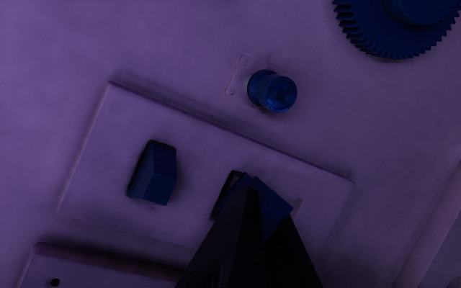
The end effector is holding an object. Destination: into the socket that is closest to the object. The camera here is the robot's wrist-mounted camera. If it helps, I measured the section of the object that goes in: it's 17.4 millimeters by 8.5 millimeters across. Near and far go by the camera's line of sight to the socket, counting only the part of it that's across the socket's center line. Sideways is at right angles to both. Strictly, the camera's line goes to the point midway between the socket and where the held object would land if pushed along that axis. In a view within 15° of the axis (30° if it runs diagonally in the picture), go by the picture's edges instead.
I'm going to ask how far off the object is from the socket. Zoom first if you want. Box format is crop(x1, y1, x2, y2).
crop(190, 120, 310, 240)
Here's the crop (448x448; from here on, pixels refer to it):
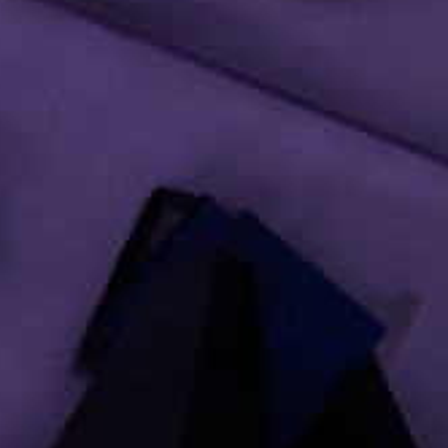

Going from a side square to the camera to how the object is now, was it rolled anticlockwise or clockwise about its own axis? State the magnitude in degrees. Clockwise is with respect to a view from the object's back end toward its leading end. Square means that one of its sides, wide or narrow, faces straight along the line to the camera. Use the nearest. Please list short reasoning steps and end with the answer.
Across its leading end, its midline runs from [125, 339] to [231, 214]
Square to the camera, that would run from [118, 333] to [237, 220]
So it's rolled about 7° anticlockwise
Final answer: anticlockwise, 7°

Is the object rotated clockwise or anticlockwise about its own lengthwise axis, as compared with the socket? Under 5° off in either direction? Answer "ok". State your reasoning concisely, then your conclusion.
Across its leading end, its midline runs from [125, 339] to [231, 214]
Matched to the socket, that would run from [144, 349] to [212, 203]
So it's rolled about 17° clockwise
Final answer: clockwise

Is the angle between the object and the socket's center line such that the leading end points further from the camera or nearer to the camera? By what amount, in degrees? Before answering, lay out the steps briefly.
If it were straight, the object would be seen about 32° from end-on
It's seen about 32° from end-on
Its back end leans 32 - 32 = 0°
Final answer: 0°

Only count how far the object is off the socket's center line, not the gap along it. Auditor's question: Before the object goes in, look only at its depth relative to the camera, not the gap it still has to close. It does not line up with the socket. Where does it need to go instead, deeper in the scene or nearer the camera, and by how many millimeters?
Deeper in the scene, 2.5 mm

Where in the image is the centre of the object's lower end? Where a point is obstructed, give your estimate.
[178, 276]

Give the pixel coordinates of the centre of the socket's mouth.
[166, 296]

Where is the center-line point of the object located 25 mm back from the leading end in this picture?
[276, 381]

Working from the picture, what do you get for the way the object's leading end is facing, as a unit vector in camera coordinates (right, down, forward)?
[-0.34, -0.28, 0.90]

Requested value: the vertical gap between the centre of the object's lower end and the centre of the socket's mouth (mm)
2.6 mm

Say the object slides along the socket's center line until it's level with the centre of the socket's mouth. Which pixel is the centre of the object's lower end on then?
[169, 267]

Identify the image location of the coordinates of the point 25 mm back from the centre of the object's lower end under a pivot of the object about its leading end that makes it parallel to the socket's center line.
[277, 384]
